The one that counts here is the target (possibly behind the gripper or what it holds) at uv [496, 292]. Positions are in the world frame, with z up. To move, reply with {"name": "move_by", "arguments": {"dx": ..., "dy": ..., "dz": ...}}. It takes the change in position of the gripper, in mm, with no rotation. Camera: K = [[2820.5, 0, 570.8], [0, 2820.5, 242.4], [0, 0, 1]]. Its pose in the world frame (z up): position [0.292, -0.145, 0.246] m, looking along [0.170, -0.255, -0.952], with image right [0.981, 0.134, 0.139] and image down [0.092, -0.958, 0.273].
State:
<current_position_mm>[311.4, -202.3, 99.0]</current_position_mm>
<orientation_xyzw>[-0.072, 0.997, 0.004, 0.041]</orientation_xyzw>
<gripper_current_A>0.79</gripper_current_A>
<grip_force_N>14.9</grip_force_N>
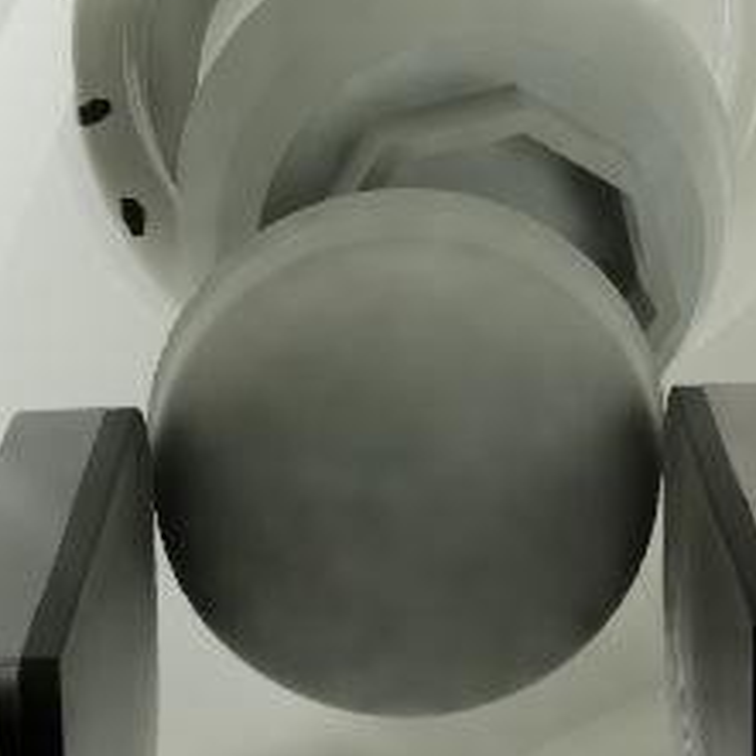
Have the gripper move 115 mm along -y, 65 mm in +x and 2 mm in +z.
{"name": "move_by", "arguments": {"dx": 65.0, "dy": -115.0, "dz": 2.0}}
